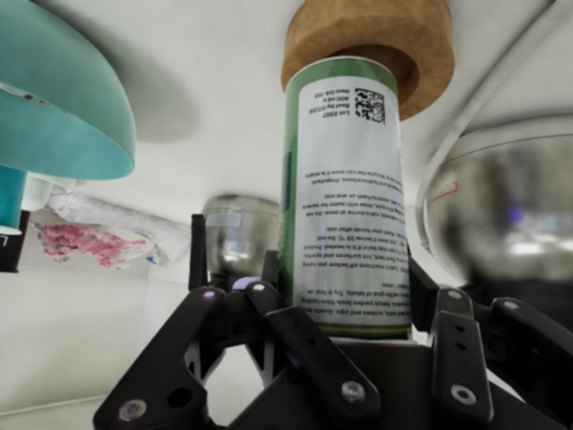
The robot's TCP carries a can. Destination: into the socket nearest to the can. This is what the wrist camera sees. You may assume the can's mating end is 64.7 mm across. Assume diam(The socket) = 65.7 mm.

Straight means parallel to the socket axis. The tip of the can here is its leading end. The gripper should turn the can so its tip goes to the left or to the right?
So the tip goes to the right.

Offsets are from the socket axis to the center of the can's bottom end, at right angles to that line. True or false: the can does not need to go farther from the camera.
False

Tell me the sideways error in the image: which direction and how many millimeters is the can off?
Left, 13.3 mm

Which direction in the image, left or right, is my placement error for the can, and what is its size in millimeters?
Left, 13.3 mm

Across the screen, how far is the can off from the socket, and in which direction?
13.3 mm to the left
